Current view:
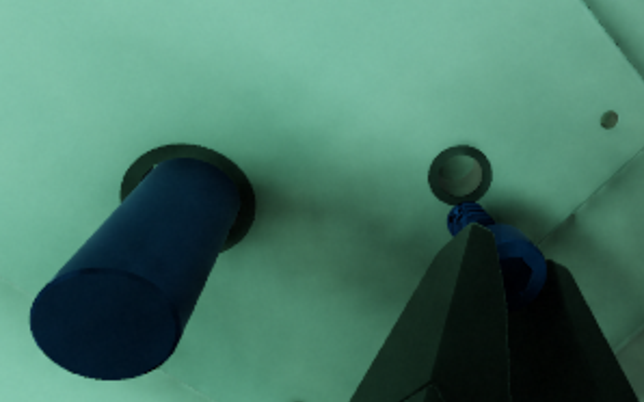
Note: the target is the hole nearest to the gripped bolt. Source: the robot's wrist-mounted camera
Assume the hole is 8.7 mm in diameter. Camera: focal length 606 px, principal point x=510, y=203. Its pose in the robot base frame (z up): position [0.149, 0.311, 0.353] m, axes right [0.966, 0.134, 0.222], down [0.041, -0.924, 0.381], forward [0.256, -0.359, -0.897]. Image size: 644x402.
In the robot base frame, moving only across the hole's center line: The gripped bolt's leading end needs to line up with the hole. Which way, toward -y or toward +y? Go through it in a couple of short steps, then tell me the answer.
Move to the right ≈ 2.3 mm, along [0.89, 0.45, 0.00]
Move further from the camera ≈ -8.2 mm, along [0.45, -0.89, 0.00]
y: 2.3 × 0.45 + -8.2 × -0.89 = 8.3 mm
Answer: +y

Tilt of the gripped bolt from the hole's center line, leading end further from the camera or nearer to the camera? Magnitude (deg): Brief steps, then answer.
If it were straight, the gripped bolt would be seen about 26° from end-on
It's seen about 24° from end-on
Its back end leans 26 - 24 = 2° nearer to the camera, so its leading end points further from the camera
Answer: Further, 2 deg

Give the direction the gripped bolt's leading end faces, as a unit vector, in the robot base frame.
[-0.09, -0.09, -0.99]

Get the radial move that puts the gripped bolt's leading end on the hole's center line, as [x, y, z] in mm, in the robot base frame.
[-1.7, 8.4, 0.0]

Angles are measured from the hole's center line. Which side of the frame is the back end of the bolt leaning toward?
Right

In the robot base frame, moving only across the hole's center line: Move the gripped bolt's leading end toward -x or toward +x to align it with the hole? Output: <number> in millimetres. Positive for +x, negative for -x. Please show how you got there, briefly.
Move to the right ≈ 2.3 mm, along [0.89, 0.45, 0.00]
Move further from the camera ≈ -8.2 mm, along [0.45, -0.89, 0.00]
x: 2.3 × 0.89 + -8.2 × 0.45 = -1.6 mm
Answer: -1.6

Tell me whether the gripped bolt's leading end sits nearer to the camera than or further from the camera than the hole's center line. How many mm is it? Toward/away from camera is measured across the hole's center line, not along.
Further, 8.2 mm
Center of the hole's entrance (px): x=460, y=176
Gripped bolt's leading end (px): x=465, y=219
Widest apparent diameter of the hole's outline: 45 px
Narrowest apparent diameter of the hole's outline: 41 px
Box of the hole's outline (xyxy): [438, 154, 482, 197]
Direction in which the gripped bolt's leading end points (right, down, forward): [-0.32, -0.30, 0.90]
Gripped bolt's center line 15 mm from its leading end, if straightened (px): x=479, y=253
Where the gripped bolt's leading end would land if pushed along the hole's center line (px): x=464, y=215
